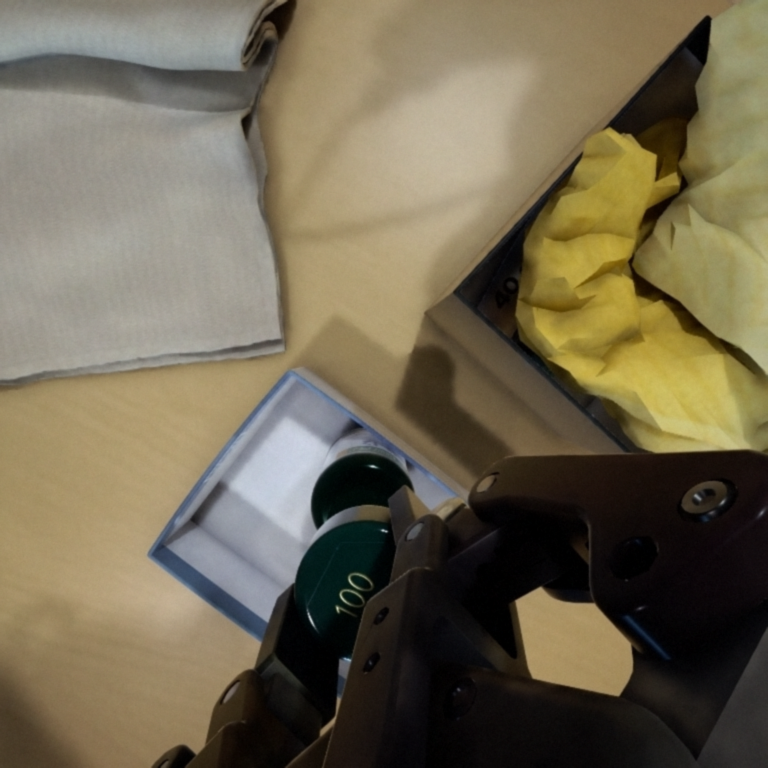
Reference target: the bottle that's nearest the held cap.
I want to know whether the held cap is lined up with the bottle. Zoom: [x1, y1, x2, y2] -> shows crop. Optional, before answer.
[260, 380, 540, 660]
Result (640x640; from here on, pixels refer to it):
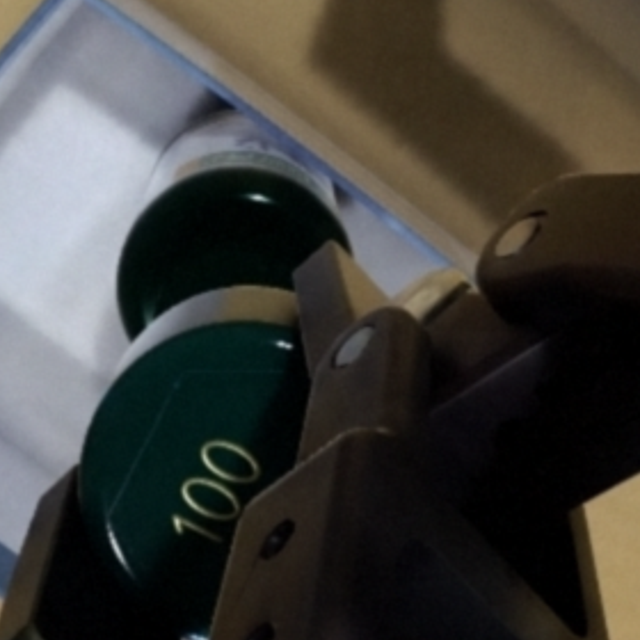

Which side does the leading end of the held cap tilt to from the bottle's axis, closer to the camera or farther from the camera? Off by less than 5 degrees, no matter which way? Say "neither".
neither

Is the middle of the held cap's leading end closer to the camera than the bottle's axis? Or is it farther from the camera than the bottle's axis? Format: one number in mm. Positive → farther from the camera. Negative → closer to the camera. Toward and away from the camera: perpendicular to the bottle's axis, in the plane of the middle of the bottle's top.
-7.7

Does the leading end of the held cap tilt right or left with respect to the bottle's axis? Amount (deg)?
Right, 2.5 degrees

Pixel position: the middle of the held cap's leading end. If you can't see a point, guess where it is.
(250, 430)

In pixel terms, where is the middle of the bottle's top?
(235, 331)

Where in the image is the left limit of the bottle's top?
(150, 330)

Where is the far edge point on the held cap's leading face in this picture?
(247, 576)

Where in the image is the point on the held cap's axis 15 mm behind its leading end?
(245, 482)

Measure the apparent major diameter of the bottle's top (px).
168 px

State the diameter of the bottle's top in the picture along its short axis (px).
162 px

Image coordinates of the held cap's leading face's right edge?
(398, 435)

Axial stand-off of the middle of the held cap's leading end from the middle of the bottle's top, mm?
58.3 mm

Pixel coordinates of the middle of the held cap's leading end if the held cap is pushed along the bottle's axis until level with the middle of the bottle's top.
(250, 291)
